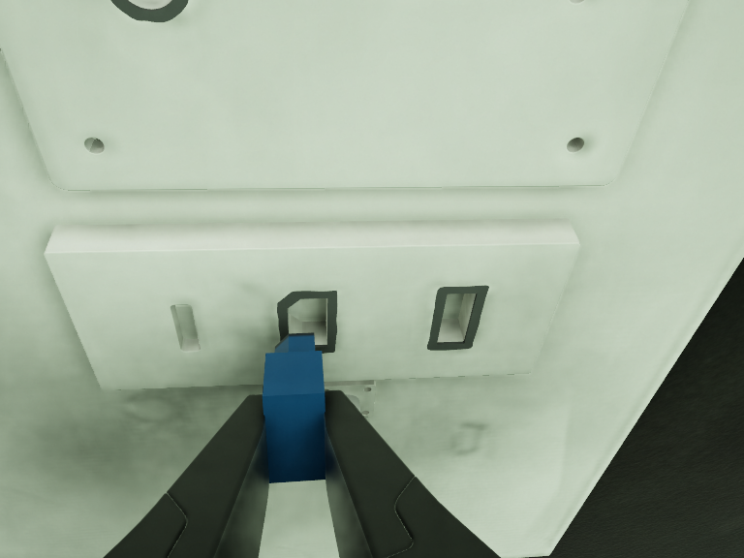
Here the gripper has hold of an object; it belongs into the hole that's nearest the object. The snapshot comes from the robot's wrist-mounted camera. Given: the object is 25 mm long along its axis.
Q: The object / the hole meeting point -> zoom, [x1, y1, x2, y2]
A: [100, 228, 430, 558]
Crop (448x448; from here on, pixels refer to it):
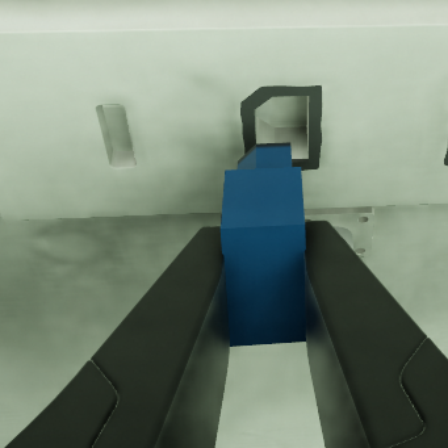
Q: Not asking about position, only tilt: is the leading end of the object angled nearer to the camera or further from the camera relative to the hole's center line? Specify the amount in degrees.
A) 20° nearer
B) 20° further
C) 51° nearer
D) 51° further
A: B
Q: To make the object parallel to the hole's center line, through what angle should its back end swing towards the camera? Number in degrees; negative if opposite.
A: -20
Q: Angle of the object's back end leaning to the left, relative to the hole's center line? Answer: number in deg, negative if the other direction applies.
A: 0
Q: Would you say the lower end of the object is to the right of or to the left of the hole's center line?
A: Left
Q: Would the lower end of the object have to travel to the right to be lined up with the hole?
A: Yes
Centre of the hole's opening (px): (282, 130)
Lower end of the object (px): (265, 188)
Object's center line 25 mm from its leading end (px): (265, 285)
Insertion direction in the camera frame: [-0.09, -0.71, 0.70]
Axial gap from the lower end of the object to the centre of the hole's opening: 12.9 mm
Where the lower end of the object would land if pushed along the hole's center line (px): (265, 130)
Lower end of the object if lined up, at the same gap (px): (283, 189)
